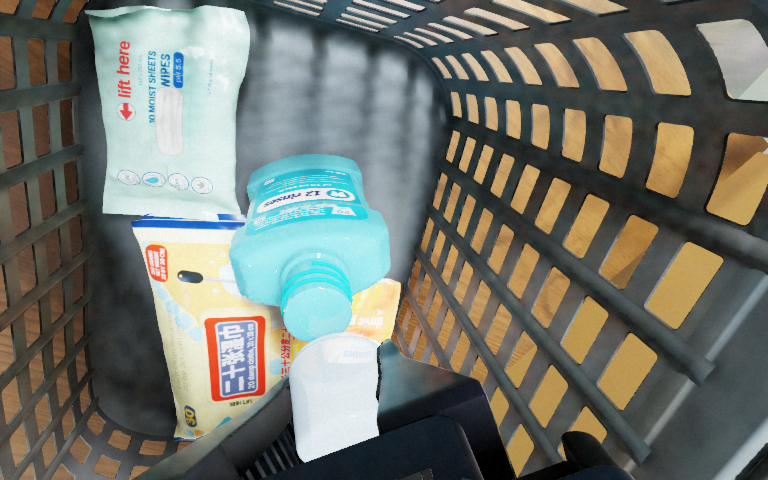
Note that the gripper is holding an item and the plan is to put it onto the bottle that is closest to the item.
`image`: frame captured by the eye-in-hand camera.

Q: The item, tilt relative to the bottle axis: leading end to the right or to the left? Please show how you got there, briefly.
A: Leading end at (335, 359)
30 mm back along its center line: (350, 439)
If it were straight, that would be at (344, 427)
The difference has a component of 4.2 px to the right
At about 3.28 px/mm, that's 4.2 / 3.28 = 1.3 mm
Its tail end leans asin(1.3 / 30) = 2° that way, so its leading end points to the left
So: Left
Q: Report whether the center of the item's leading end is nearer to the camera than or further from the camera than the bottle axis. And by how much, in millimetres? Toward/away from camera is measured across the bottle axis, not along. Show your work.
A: Leading end at (335, 359), bottle at (318, 317)
Gap along the axis ≈ 13.6 mm
Pushed straight on, it lands at (332, 335)
Its miss has a component of 19.2 px further from the camera
Scale that way ≈ 2.04 px/mm
Offset = 19.2 / 2.04 = 9.4 mm
So: 9.4 mm further
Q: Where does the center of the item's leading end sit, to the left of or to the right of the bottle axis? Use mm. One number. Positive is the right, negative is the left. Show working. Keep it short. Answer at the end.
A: Leading end at (335, 359), bottle at (318, 317)
Gap along the axis ≈ 13.6 mm
Pushed straight on, it lands at (332, 335)
Its miss has a component of 12.1 px to the right
Scale that way ≈ 2.6 px/mm
Offset = 12.1 / 2.6 = 4.7 mm
So: 4.7
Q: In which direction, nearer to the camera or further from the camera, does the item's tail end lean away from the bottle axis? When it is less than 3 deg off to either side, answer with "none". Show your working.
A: Leading end at (335, 359)
30 mm back along its center line: (350, 439)
If it were straight, that would be at (344, 427)
The difference has a component of 14.3 px further from the camera
At about 2.2 px/mm, that's 14.3 / 2.2 = 6.5 mm
Its tail end leans asin(6.5 / 30) = 13° that way, so its leading end points nearer to the camera
So: Further
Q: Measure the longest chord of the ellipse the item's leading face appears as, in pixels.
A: 83
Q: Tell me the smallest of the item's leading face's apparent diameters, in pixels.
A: 48
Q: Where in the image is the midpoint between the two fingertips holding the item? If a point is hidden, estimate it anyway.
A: (341, 374)
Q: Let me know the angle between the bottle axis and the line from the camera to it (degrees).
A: 37
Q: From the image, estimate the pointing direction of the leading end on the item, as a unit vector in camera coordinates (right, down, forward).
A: [-0.24, -0.62, 0.75]
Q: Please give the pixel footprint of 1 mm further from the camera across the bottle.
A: 2.1
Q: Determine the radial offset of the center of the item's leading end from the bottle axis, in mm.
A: 10.5
